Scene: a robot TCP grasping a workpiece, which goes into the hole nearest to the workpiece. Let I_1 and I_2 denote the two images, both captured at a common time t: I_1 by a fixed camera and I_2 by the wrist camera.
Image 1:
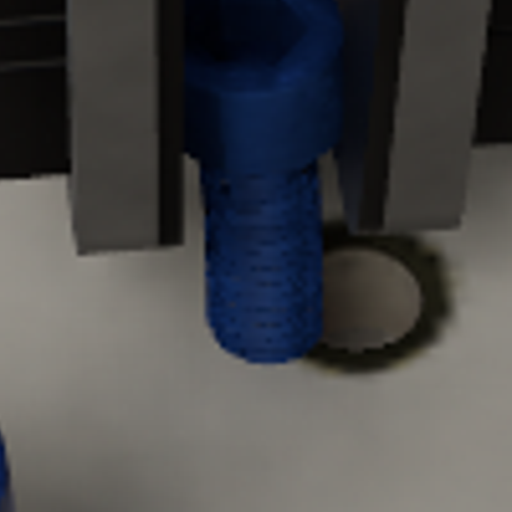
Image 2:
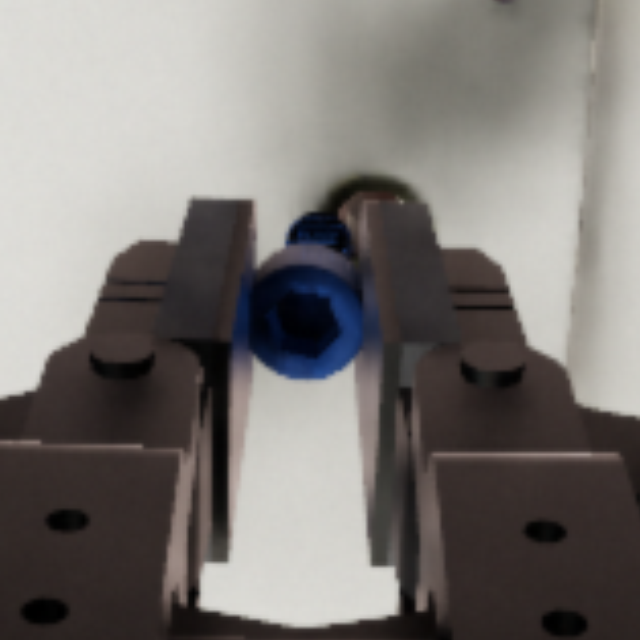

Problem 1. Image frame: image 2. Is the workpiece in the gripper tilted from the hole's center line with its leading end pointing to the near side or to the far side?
far side
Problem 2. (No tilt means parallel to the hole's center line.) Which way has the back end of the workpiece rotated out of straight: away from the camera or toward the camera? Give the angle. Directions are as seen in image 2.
Toward the camera, 7.0°
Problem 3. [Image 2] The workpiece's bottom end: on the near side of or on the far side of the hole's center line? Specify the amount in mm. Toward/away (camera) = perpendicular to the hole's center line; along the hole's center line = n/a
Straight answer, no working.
far side, 3 mm
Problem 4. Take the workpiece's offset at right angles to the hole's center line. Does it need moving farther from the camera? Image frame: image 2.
No.
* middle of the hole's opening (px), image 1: (355, 294)
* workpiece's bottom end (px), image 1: (265, 323)
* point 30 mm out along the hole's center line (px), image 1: (335, 12)
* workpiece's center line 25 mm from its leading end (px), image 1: (249, 57)
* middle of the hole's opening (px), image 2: (374, 227)
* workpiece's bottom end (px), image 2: (319, 242)
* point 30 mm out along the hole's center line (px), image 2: (357, 345)
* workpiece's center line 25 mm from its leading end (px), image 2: (306, 313)
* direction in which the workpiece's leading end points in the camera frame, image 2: [0.11, -0.16, 0.98]
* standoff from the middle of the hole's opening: 1 mm
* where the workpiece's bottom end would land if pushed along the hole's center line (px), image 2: (320, 239)
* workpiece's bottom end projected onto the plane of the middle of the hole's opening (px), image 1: (265, 329)
